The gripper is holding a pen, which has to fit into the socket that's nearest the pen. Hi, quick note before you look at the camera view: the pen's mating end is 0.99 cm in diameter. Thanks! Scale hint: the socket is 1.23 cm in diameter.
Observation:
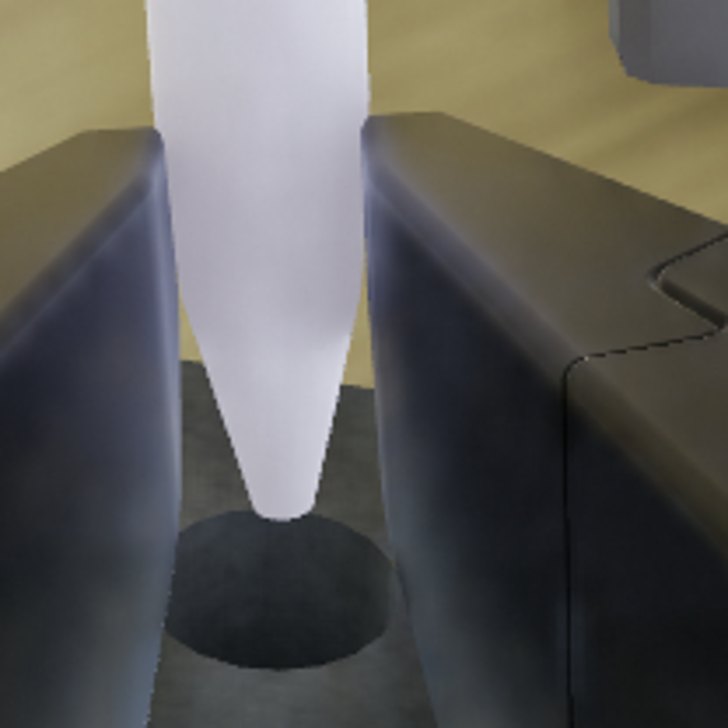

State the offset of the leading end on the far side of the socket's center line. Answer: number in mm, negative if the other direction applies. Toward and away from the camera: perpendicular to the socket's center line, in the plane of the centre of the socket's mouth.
4
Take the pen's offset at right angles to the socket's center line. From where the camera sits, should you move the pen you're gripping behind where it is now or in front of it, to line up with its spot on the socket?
In front
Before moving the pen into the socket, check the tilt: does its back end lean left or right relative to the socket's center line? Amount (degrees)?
5.3° left
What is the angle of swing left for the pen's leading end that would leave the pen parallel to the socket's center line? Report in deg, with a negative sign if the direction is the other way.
5.3
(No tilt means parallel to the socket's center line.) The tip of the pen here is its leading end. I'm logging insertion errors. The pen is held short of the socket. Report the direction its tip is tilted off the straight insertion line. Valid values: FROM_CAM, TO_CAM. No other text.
TO_CAM
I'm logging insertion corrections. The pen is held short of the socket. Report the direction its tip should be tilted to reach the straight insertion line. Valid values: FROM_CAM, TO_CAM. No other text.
FROM_CAM
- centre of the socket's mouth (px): (272, 586)
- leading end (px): (283, 501)
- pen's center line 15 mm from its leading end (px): (269, 236)
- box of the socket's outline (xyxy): [145, 509, 399, 669]
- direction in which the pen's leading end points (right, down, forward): [0.03, 0.92, 0.39]
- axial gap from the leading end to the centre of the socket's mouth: 2 mm
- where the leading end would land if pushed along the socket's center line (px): (281, 539)
